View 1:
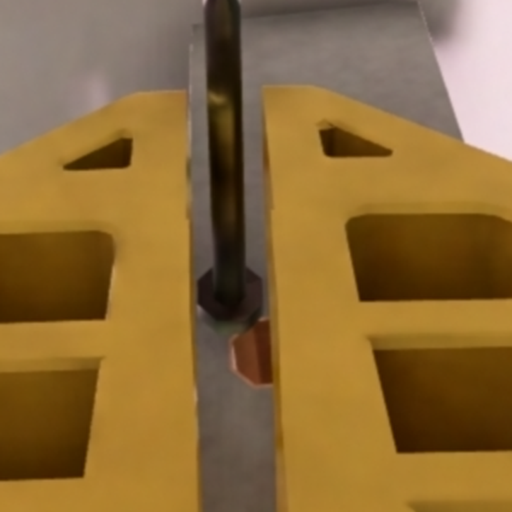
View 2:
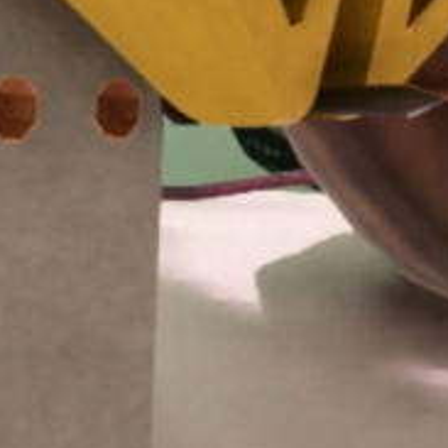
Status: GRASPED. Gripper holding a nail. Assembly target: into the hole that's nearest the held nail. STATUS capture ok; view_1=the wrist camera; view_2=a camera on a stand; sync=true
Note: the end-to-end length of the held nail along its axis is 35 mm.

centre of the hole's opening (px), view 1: x=268, y=350
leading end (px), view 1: x=230, y=304
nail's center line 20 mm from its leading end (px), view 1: x=224, y=117
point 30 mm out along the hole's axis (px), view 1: x=229, y=59
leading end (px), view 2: x=180, y=99
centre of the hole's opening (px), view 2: x=118, y=109
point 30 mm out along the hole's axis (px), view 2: x=332, y=137
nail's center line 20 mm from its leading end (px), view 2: x=314, y=100
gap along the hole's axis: 7.3 mm
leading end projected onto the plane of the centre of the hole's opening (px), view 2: x=136, y=94
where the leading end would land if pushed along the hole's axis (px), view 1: x=239, y=370
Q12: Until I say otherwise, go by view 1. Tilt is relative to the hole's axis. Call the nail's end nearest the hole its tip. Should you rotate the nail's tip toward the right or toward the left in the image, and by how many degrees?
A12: Toward the right, 5°
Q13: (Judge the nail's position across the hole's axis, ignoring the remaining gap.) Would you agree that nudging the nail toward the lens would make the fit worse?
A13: Yes
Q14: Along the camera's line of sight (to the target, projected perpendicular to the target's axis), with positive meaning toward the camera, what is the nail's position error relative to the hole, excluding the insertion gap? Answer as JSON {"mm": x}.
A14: {"mm": 1.5}
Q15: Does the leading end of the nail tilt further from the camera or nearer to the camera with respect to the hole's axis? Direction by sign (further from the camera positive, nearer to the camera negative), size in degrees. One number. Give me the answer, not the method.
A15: 5
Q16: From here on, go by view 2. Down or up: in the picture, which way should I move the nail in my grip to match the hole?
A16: down
